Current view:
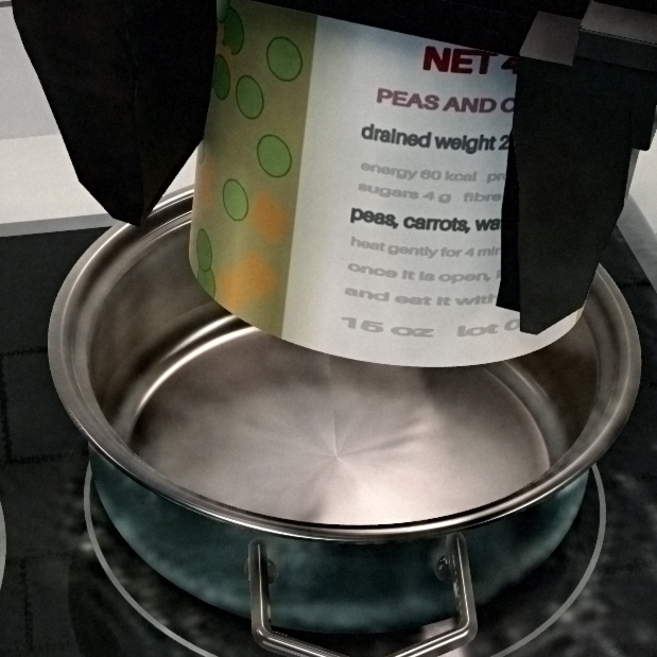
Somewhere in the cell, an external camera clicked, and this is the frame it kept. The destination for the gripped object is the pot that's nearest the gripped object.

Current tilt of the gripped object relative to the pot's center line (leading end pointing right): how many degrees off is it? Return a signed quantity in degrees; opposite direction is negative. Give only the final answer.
-4
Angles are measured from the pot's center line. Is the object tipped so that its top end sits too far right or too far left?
right
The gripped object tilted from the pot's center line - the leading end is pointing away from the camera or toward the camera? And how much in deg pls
toward, 11°
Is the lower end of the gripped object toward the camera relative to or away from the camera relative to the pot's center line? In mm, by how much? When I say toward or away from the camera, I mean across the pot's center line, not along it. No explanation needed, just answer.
toward, 1 mm
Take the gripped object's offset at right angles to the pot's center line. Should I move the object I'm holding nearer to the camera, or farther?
I should move it farther.
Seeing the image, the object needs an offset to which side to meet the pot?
The left
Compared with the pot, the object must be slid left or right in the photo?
Left
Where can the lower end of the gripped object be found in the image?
[386, 267]
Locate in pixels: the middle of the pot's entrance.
[343, 324]
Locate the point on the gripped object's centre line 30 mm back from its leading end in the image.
[410, 97]
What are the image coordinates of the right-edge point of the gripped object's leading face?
[584, 290]
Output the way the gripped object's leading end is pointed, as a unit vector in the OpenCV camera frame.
[-0.09, 0.89, 0.44]
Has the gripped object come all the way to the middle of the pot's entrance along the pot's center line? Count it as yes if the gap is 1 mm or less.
no
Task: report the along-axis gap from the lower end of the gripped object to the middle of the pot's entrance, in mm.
14 mm
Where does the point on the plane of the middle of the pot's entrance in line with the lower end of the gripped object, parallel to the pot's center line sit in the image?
[382, 332]
